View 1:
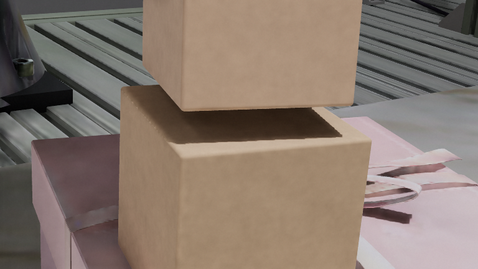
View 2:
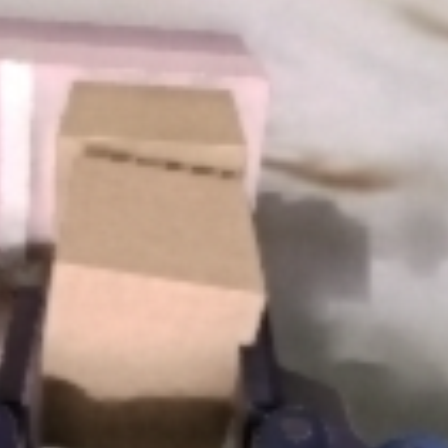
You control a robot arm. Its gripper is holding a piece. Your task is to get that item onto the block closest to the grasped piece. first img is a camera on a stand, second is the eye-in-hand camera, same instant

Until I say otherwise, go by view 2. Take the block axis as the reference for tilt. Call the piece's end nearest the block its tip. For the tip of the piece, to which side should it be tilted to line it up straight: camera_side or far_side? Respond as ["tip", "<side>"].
["tip", "far_side"]
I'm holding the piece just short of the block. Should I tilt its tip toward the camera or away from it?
Away from the camera.
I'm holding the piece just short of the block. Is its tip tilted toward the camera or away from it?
Toward the camera.
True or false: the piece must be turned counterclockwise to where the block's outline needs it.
True
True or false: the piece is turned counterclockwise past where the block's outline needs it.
False
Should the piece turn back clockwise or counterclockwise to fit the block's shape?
counterclockwise
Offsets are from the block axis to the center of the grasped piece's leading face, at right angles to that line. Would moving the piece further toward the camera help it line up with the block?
Yes
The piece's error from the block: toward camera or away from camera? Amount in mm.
Away from camera, 1 mm.
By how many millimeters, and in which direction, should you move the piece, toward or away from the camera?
1 mm toward the camera
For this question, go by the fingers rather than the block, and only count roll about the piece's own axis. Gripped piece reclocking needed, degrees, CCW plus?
+10°
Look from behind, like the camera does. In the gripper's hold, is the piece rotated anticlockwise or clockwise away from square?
It's rotated clockwise by 10 degrees.
